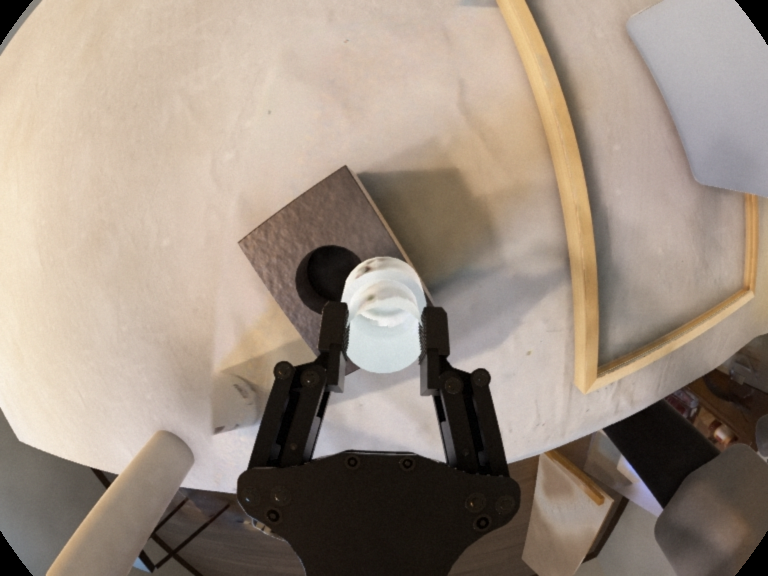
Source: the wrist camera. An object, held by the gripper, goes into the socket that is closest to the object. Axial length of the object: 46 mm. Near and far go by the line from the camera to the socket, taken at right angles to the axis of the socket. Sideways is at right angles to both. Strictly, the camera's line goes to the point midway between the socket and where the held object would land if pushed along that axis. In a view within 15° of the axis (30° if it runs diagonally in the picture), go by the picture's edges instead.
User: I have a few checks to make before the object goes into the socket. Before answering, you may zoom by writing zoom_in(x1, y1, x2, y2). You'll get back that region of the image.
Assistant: zoom_in(240, 180, 520, 460)
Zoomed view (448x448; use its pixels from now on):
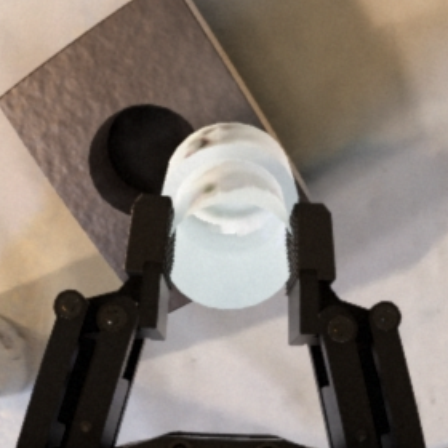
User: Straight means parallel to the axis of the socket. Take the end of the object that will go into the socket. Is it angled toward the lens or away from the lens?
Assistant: Toward the lens
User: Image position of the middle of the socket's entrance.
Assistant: (145, 162)
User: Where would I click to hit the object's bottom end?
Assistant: (228, 178)
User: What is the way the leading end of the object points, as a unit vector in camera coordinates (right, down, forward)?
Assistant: [0.00, -0.41, 0.91]
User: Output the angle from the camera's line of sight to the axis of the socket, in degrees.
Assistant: 18°
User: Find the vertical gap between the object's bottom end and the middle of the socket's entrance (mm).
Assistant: 10.5 mm
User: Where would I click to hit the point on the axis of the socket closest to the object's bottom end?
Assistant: (139, 171)
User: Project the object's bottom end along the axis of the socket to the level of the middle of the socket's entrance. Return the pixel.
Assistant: (229, 169)
